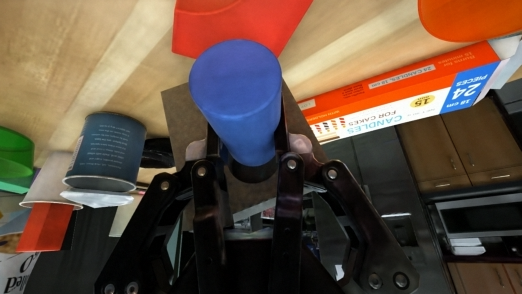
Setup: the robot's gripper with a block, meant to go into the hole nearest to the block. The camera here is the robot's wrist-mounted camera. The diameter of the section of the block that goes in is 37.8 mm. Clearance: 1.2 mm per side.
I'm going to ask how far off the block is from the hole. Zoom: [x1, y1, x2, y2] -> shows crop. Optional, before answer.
[150, 20, 360, 230]
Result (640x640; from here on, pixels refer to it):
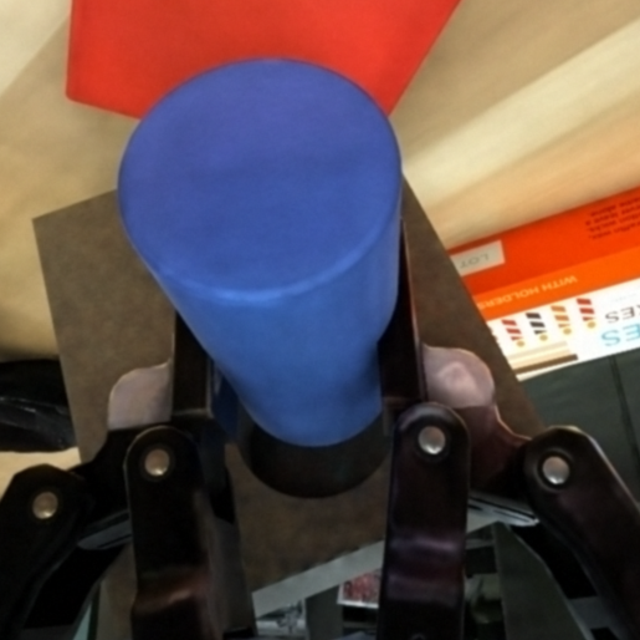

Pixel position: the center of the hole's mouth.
(314, 418)

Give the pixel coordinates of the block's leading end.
(315, 370)

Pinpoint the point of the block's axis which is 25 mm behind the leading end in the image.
(303, 328)

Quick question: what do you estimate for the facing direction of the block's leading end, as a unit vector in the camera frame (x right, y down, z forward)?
[0.07, 0.32, 0.95]

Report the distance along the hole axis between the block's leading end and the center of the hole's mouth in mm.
8 mm

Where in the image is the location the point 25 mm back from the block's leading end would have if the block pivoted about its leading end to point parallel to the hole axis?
(300, 317)

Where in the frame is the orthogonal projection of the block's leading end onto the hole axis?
(310, 405)

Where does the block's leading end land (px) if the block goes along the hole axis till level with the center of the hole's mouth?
(319, 384)

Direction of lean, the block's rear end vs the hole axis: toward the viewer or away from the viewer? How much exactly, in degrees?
7° toward

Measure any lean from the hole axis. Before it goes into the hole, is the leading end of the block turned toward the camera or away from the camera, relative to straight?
away

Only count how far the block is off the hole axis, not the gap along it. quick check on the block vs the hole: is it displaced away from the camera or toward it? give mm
away from the camera, 8 mm

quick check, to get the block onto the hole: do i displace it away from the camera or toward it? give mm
toward the camera, 8 mm

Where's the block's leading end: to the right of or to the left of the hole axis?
Right

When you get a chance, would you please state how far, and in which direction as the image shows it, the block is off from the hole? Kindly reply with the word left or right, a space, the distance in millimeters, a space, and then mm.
right 4 mm
